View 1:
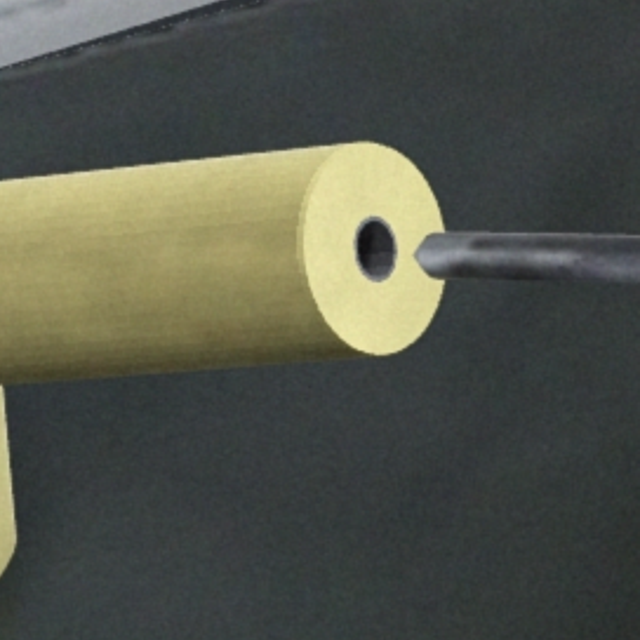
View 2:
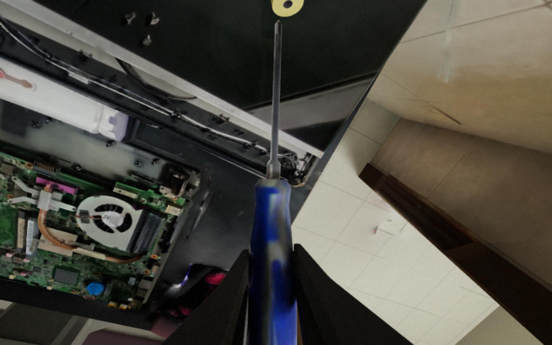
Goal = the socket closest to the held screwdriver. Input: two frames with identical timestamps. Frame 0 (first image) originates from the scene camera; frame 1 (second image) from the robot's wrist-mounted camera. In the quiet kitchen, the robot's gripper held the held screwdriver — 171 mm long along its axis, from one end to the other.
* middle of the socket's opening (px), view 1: [375, 249]
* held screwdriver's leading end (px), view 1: [412, 255]
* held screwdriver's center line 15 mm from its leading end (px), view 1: [533, 255]
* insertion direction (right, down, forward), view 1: [-0.67, 0.05, 0.74]
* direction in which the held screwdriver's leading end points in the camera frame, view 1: [-0.56, -0.02, 0.83]
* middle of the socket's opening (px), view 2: [287, 4]
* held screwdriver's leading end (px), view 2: [278, 19]
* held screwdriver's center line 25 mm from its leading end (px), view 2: [277, 64]
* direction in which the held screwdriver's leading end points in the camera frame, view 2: [0.02, -1.00, 0.09]
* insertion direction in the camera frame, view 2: [-0.14, -0.99, 0.06]
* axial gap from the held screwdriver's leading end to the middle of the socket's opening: 10.6 mm
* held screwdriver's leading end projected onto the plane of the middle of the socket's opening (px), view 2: [275, 1]
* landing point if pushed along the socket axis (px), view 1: [315, 264]
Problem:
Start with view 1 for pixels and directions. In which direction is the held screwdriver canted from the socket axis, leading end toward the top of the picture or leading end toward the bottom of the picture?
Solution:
up
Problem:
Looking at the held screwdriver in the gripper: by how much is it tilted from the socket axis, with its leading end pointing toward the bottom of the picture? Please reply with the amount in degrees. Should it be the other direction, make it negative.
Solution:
-4
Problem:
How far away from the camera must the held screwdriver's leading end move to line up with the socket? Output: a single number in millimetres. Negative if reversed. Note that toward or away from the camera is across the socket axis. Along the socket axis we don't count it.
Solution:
7.4
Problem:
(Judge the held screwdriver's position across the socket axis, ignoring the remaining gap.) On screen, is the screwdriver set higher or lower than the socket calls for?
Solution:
lower
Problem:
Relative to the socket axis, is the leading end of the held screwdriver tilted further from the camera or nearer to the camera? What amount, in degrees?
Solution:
9° further
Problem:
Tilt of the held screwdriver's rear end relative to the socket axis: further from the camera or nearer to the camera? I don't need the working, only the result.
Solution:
nearer
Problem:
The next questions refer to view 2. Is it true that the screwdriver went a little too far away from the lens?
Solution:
No
